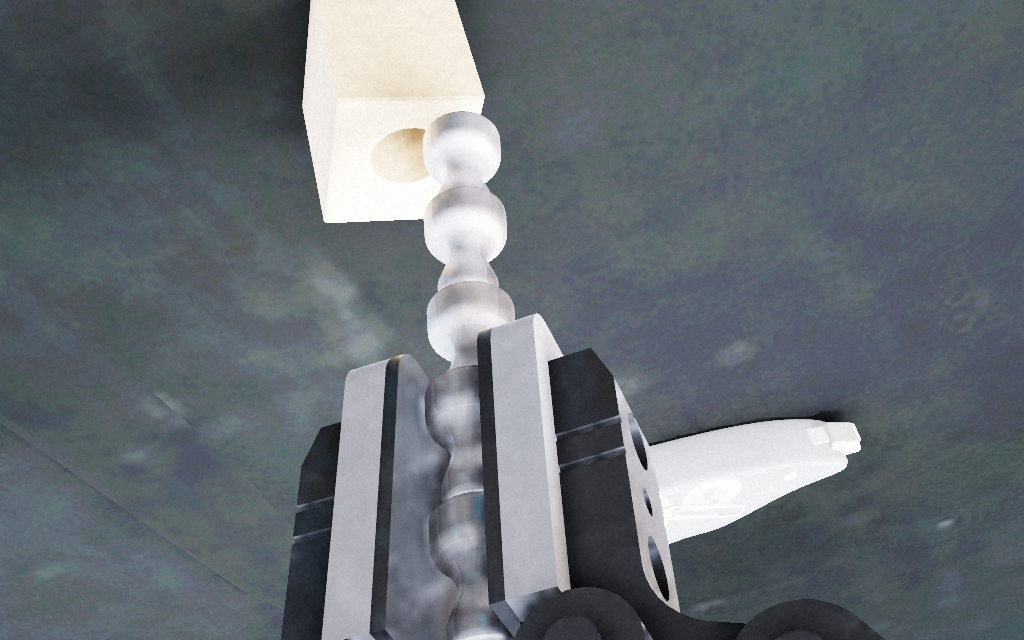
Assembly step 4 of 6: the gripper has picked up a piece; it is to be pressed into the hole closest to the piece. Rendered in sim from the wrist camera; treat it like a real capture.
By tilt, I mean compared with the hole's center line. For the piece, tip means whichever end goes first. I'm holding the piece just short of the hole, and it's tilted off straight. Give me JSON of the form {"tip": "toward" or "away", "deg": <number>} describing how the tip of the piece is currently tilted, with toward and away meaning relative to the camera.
{"tip": "away", "deg": 8}

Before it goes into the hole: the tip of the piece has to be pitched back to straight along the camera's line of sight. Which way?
Toward the lens

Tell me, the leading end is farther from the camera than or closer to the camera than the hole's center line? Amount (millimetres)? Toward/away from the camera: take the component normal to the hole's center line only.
Closer, 11 mm

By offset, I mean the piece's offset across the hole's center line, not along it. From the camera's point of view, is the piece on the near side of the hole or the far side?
The near side.

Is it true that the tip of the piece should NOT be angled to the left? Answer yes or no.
no

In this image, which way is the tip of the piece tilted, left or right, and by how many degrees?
Right, 9 degrees

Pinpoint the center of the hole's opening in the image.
[408, 156]

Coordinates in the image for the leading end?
[461, 140]

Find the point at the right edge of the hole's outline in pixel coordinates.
[445, 146]

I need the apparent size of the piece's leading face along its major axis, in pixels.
77 px

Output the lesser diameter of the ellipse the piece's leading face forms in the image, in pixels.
60 px

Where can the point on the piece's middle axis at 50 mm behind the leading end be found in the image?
[474, 417]

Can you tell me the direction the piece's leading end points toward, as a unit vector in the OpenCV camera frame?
[-0.06, -0.73, 0.68]

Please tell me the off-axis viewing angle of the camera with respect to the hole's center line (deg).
46 degrees

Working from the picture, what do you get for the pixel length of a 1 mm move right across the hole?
6.5

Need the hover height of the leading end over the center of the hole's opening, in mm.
10 mm

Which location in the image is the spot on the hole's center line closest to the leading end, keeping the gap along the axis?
[419, 203]

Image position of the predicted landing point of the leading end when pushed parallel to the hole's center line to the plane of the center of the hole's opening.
[447, 93]
